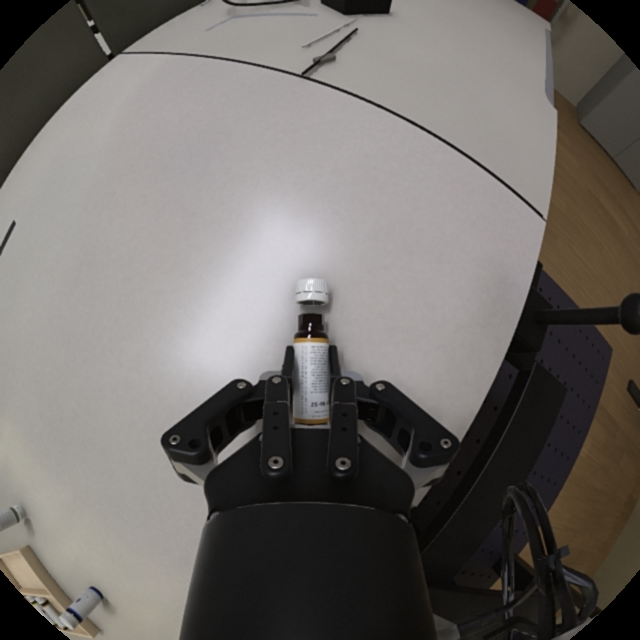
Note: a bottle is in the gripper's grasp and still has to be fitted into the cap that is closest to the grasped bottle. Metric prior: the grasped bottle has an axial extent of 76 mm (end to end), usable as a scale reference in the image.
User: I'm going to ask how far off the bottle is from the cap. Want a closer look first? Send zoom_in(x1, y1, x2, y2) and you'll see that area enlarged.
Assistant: zoom_in(240, 290, 380, 430)
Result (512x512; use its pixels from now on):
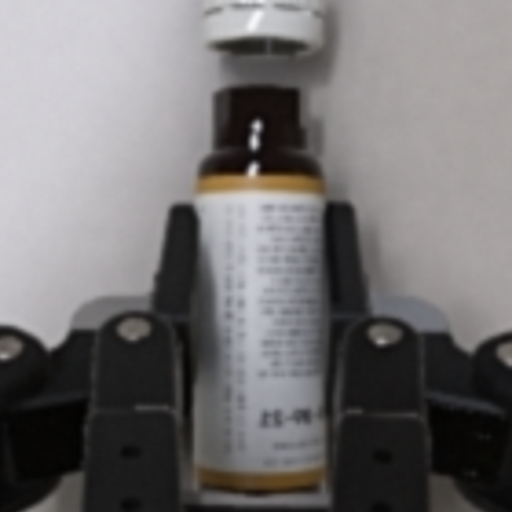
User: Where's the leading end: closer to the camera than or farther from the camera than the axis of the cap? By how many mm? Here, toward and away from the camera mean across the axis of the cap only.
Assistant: Can't tell exactly from this view: somewhere between 5.0 mm closer and 10.0 mm farther. A closer look or another angle would help.
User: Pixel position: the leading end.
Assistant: [261, 93]
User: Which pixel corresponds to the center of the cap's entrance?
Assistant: [262, 47]
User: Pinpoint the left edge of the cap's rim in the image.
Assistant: [213, 46]
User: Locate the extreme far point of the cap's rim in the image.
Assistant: [262, 56]
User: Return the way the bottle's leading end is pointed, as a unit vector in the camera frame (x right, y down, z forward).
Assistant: [0.00, -0.99, 0.17]
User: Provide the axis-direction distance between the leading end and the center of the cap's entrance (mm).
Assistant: 8.9 mm
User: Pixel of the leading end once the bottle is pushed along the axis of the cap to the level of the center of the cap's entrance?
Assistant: [262, 46]
